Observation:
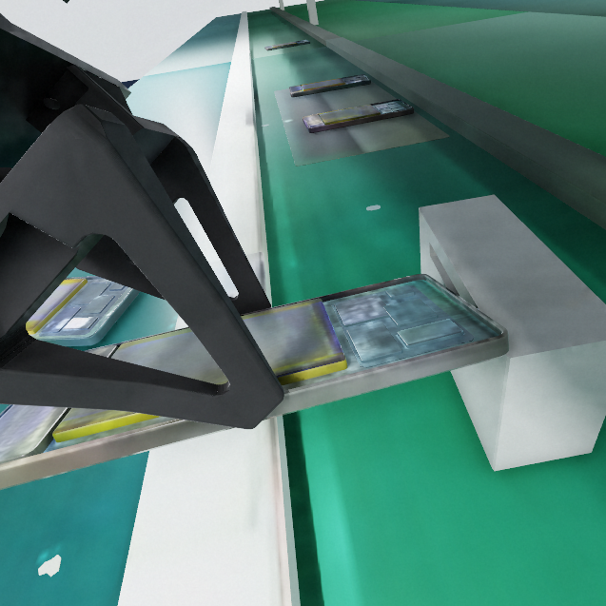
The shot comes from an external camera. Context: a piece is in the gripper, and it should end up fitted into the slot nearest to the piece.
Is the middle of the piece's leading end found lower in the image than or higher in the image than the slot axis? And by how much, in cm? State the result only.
0.7 cm lower
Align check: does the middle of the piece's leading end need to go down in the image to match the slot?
no
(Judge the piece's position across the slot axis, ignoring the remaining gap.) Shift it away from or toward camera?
Away
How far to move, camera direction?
32 mm away from the camera.
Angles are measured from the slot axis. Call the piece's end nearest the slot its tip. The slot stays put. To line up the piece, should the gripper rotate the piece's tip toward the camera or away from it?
Rotate the tip 5.8° toward the camera.
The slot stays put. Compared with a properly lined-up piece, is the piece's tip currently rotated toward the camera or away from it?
The tip is rotated 5.8° away from the camera.
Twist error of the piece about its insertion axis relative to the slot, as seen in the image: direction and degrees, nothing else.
counterclockwise 16.1°
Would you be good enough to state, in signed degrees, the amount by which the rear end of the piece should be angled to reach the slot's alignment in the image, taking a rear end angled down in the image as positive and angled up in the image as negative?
-3.2°
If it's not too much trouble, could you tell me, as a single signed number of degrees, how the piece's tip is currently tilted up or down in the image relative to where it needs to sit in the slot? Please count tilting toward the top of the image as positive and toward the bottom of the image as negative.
+3.2°
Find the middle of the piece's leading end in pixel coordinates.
(461, 304)
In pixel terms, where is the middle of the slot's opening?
(451, 289)
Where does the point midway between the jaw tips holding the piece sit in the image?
(265, 354)
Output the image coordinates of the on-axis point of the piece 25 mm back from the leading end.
(401, 319)
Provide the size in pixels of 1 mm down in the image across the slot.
2.1
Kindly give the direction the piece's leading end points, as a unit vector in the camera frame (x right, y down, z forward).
[0.96, -0.23, 0.13]
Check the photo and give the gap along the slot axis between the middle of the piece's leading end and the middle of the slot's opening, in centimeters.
0.5
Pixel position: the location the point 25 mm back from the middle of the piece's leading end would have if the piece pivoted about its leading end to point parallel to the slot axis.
(399, 315)
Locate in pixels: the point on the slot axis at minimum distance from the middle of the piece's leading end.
(440, 291)
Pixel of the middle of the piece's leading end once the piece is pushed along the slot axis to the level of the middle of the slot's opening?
(474, 302)
